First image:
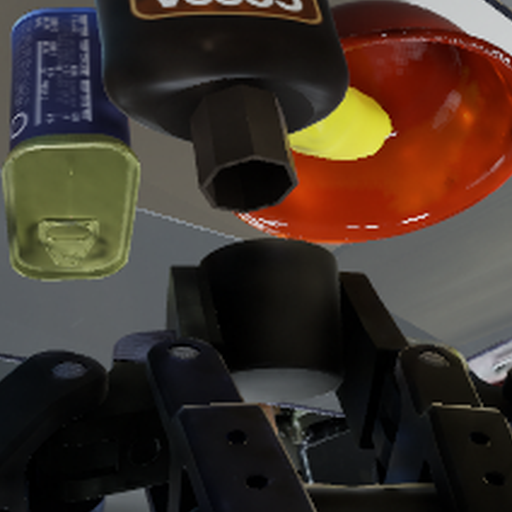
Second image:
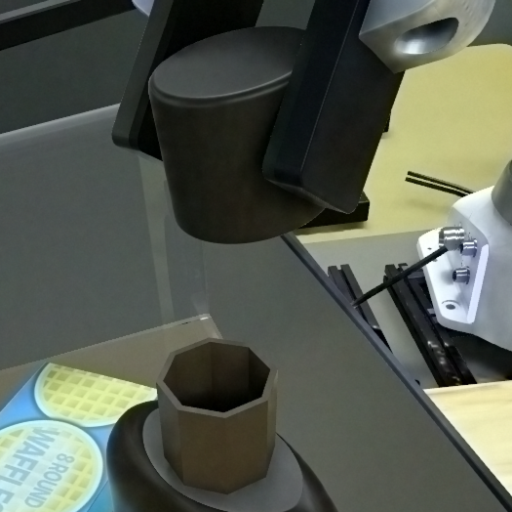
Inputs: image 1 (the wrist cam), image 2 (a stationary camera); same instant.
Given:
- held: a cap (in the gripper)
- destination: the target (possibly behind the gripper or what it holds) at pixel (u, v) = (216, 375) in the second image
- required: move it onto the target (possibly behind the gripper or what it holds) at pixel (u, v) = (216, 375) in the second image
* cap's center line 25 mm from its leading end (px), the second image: x=232, y=69
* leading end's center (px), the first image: x=267, y=267
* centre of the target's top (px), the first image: x=249, y=186
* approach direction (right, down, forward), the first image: [-0.09, -0.92, 0.39]
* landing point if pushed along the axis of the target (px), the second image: x=252, y=331
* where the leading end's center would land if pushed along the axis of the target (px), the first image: x=246, y=147
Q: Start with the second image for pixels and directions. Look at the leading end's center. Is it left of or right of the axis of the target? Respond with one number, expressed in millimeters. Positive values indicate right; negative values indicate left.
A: 7.7
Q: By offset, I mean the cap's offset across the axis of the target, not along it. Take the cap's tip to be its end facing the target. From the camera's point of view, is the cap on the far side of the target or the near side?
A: The far side
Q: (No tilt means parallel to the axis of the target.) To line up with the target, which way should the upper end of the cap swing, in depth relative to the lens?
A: Away from the lens
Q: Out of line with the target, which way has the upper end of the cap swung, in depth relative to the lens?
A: Toward the lens
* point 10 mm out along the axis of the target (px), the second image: x=214, y=337
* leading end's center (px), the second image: x=252, y=199
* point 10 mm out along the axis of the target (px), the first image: x=255, y=219
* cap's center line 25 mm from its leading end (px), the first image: x=271, y=380
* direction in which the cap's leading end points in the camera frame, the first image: [0.01, -0.96, 0.28]
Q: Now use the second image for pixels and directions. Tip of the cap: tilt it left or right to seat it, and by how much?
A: Left by 8°
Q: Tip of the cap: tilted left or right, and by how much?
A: Right by 8°
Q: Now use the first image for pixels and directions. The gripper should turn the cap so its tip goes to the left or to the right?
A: So the tip goes to the left.
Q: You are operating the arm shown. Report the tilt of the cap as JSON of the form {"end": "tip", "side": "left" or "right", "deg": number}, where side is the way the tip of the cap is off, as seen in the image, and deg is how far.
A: {"end": "tip", "side": "right", "deg": 7}
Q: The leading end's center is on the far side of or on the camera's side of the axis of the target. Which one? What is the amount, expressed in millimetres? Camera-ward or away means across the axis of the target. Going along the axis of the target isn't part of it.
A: camera's side, 16.0 mm
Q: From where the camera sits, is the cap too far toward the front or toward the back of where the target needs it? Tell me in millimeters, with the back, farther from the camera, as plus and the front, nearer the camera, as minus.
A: -16.0 mm
